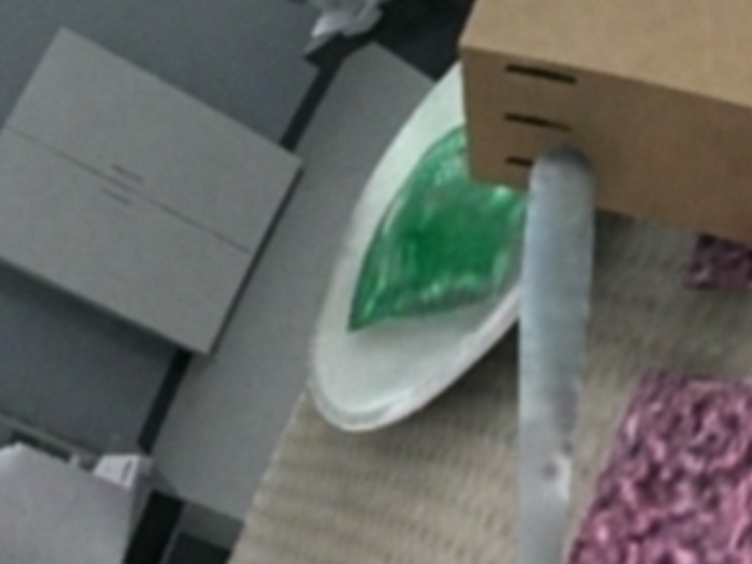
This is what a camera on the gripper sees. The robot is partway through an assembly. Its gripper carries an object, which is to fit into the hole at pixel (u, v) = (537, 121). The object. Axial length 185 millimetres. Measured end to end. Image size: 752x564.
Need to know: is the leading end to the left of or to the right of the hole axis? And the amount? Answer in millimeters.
Right, 7 mm
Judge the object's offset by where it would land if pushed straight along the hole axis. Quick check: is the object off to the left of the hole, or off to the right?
It's off to the right.
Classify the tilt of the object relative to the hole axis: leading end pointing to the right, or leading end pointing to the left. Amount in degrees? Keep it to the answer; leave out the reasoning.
Left, 11°
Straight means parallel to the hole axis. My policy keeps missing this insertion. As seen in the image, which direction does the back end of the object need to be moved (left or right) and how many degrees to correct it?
Left, 11 degrees
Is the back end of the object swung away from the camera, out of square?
Yes
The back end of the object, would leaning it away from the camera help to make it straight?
No
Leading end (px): (564, 145)
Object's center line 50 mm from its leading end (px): (550, 378)
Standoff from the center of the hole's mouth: 4 mm
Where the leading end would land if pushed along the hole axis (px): (569, 129)
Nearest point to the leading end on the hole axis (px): (532, 137)
